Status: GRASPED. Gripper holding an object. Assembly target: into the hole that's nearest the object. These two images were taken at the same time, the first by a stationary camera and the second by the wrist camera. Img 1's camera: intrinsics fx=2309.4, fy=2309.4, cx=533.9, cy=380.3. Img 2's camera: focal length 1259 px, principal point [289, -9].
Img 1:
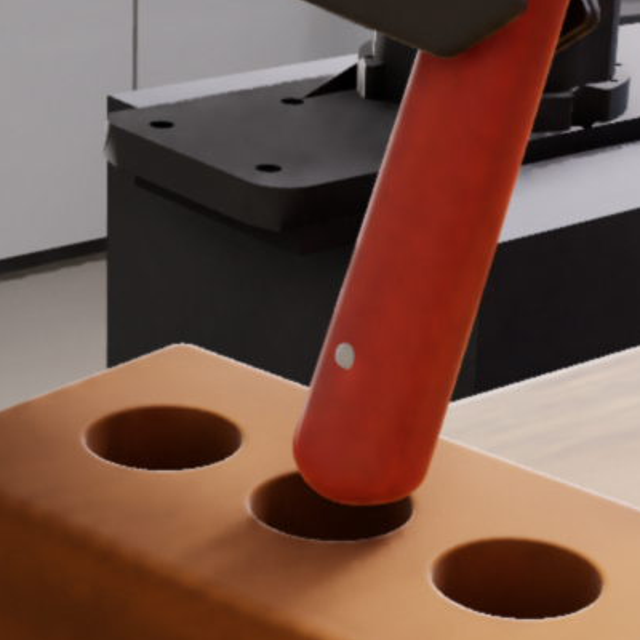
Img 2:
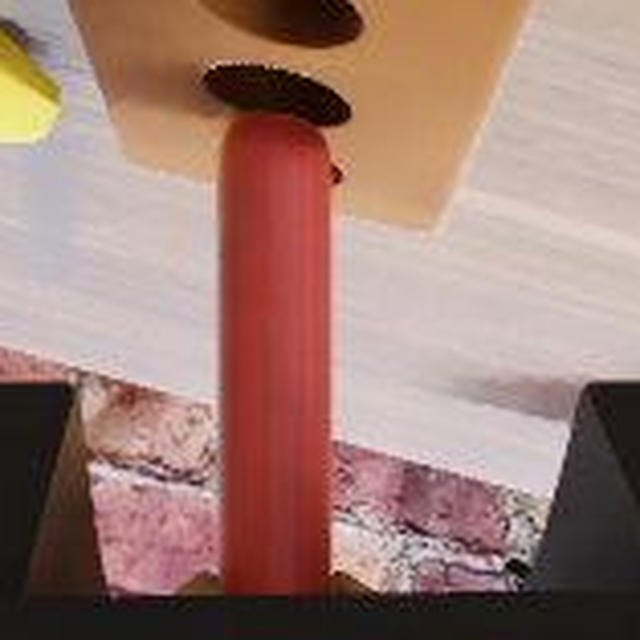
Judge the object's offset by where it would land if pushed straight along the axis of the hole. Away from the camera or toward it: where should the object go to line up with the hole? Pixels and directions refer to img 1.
Away from it
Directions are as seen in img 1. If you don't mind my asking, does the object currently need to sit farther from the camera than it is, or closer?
farther
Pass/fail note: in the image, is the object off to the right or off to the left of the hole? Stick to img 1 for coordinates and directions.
Off to the right
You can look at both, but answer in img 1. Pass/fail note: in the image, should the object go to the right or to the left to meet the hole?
To the left
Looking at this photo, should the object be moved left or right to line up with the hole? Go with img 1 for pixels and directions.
It should be moved left.
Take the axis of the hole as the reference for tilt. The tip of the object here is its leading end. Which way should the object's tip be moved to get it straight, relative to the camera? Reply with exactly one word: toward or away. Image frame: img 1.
away
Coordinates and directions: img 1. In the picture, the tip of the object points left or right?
left
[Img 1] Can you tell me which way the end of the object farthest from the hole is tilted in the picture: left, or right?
Right
